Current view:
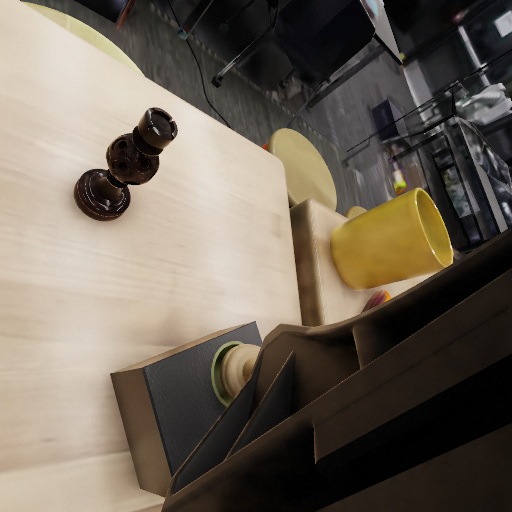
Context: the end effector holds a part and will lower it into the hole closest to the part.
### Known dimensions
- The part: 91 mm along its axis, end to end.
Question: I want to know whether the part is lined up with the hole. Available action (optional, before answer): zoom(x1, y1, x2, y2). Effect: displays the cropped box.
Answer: zoom(190, 320, 300, 430)
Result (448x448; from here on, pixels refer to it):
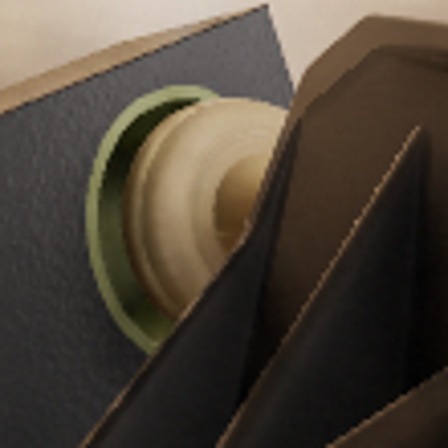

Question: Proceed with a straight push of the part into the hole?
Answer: No. Swing the part's rear end 16° further from the camera, pivoting on its leading end. Move the part 1.6 mm nearer to the camera. Then guide it straight in.

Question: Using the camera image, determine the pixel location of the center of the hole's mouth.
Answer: (192, 221)

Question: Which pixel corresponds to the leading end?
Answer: (222, 216)

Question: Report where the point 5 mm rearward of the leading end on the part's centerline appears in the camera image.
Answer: (238, 216)

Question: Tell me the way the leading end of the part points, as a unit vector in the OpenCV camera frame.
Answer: [-0.46, 0.32, 0.83]

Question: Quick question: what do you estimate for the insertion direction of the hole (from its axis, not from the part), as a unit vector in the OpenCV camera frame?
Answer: [-0.68, 0.31, 0.66]

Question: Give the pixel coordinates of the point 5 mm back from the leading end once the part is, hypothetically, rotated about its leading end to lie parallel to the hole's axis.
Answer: (246, 214)

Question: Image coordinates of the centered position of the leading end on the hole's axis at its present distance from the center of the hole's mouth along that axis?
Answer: (213, 218)
